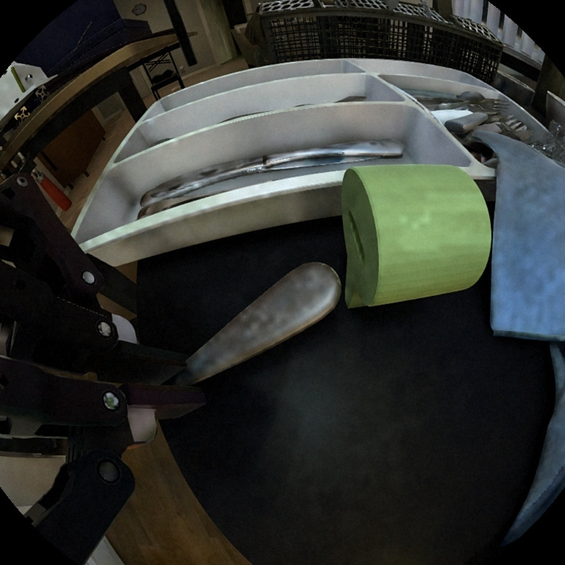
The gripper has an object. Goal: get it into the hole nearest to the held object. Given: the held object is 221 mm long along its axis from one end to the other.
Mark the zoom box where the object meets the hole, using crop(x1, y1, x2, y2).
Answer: crop(150, 180, 460, 490)
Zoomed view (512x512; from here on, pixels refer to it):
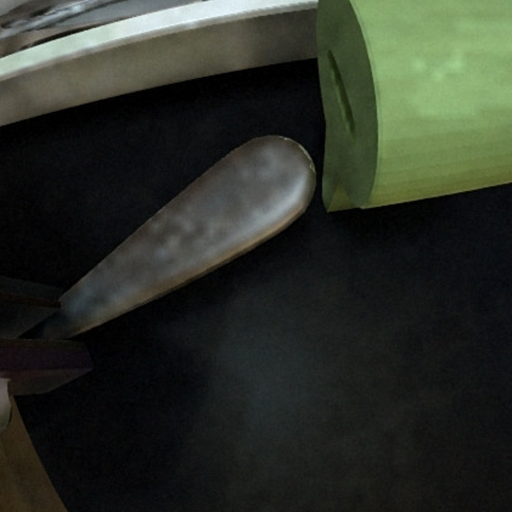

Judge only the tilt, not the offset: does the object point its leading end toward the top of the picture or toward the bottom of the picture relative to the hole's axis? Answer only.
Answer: up

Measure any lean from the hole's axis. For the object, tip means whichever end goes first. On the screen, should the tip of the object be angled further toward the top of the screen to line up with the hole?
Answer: No

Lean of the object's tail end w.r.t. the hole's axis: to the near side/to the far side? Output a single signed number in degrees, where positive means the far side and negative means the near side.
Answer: 1

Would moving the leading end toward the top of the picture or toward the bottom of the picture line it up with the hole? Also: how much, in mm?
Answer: up, 10.8 mm

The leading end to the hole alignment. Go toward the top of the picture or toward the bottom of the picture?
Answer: up

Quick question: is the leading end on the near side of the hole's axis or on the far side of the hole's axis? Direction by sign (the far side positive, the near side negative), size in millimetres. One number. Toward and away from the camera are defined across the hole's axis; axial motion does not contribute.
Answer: 1.9

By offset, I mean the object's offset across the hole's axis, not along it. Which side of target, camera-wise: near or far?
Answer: Far.

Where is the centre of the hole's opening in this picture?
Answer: (341, 94)

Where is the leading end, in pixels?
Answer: (307, 152)

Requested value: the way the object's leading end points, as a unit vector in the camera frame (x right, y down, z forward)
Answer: [0.81, -0.57, -0.14]

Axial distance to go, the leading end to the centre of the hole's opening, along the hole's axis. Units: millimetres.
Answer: 8.2 mm

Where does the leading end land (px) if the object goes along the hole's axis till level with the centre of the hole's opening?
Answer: (346, 147)

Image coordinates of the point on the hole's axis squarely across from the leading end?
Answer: (301, 99)
